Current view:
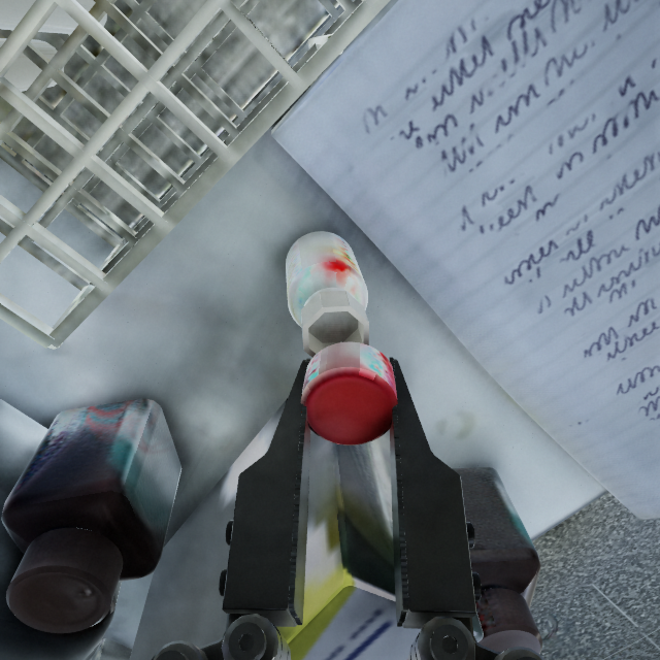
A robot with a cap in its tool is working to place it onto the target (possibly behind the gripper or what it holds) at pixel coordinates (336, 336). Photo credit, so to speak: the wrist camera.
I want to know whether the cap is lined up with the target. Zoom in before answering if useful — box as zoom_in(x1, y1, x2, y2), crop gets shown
zoom_in(200, 310, 390, 500)
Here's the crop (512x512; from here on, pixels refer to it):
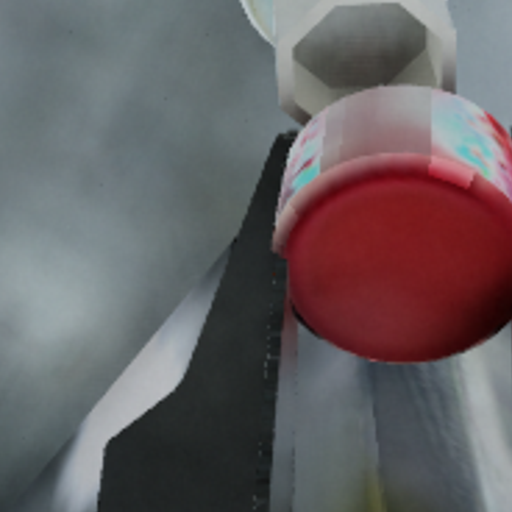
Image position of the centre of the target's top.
(367, 70)
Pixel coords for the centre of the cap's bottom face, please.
(404, 186)
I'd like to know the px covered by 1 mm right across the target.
10.7
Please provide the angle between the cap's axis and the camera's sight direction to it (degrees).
34
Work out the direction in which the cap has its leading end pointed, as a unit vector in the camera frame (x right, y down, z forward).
[0.05, -0.49, 0.87]
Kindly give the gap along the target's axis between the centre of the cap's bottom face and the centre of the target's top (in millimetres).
5
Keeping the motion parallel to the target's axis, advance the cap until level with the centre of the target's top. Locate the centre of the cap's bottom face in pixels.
(399, 161)
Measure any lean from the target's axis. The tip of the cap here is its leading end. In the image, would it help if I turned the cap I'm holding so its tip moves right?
No
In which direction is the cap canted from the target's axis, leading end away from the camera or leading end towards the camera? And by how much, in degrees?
1° towards
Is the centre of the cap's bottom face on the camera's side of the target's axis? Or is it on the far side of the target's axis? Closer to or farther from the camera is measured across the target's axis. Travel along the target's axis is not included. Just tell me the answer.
far side
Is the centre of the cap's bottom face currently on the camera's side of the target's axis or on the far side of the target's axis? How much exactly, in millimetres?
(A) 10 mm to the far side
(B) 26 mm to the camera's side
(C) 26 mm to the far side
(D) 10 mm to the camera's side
A
